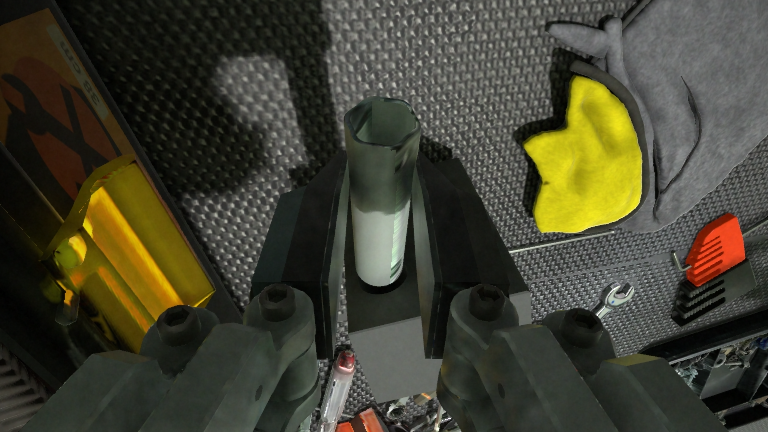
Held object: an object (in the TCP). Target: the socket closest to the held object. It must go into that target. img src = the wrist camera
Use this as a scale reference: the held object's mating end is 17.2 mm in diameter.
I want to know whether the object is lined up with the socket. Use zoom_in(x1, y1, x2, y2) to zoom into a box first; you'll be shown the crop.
zoom_in(260, 80, 520, 340)
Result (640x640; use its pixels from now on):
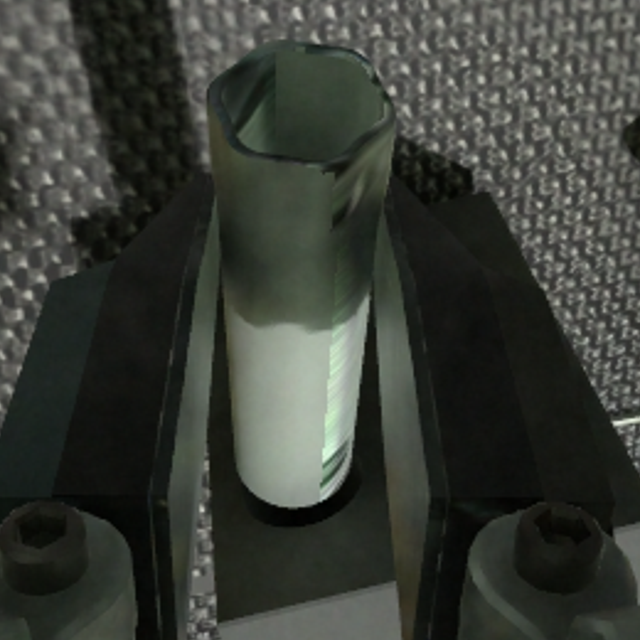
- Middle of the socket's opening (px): [301, 480]
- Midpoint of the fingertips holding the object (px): [297, 195]
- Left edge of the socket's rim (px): [241, 499]
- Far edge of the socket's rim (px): [289, 441]
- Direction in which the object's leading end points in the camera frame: [-0.02, 0.56, 0.83]
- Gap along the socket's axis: 5.3 mm
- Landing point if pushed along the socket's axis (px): [301, 482]
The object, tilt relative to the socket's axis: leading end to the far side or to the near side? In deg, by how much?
Far side, 22 deg
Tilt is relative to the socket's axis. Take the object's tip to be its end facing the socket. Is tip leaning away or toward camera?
away
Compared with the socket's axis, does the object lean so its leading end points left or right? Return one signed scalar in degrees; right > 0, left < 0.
-8
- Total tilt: 24 deg
